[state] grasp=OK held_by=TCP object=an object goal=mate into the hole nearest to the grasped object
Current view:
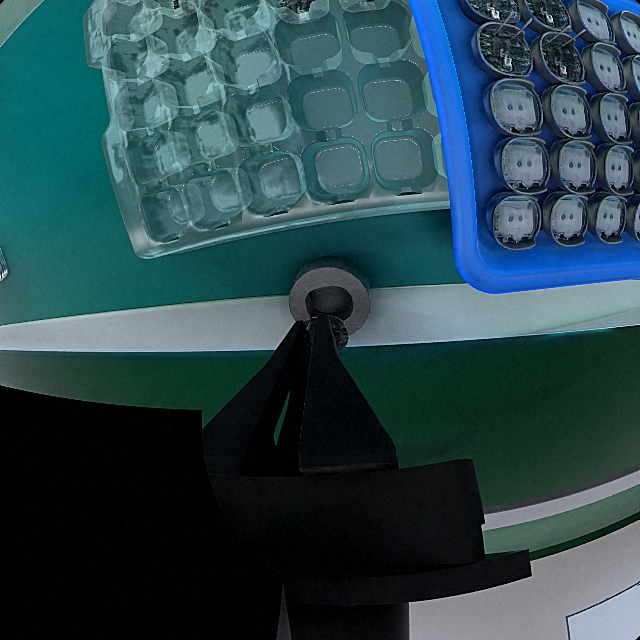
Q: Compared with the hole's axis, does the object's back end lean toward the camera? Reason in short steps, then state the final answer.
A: If it were straight, the object would be seen about 34° from end-on
It's seen about 27° from end-on
Its back end leans 34 - 27 = 7° toward the camera, so its leading end points away from the camera
Final answer: yes
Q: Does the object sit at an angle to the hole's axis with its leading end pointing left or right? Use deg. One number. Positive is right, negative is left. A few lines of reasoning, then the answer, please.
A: Leading end at x=322, y=335
10 mm back along its center line: x=321, y=345
If it were straight, that would be at x=320, y=347
The difference has a component of 0.1 px right
At about 2.17 px/mm, that's 0.1 / 2.17 = 0.0 mm
Its back end leans asin(0.0 / 10) = 0° that way
Final answer: 0
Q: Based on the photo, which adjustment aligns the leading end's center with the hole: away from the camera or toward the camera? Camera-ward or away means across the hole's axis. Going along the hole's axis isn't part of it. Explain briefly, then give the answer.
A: Leading end at x=322, y=335, hole at x=329, y=305
Gap along the axis ≈ 24.9 mm
Pushed straight in, it lands at x=328, y=310
Its miss has a component of 5.5 px away from the camera
Scale that way ≈ 1.58 px/mm
Offset = 5.5 / 1.58 = 3.5 mm
Final answer: toward
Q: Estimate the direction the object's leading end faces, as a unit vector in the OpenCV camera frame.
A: [0.10, -0.40, 0.91]
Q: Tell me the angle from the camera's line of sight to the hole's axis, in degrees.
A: 29 degrees
